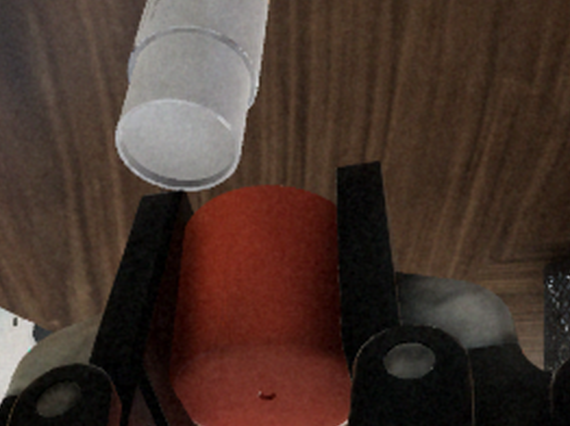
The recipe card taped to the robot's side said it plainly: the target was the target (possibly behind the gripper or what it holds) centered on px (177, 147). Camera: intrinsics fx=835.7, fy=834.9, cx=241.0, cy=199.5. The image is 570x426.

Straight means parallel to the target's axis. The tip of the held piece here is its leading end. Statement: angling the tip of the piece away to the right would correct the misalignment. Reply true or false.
true
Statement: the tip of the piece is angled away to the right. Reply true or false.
false
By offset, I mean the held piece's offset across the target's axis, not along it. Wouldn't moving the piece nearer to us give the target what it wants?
No
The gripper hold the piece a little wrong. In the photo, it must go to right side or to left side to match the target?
Left side
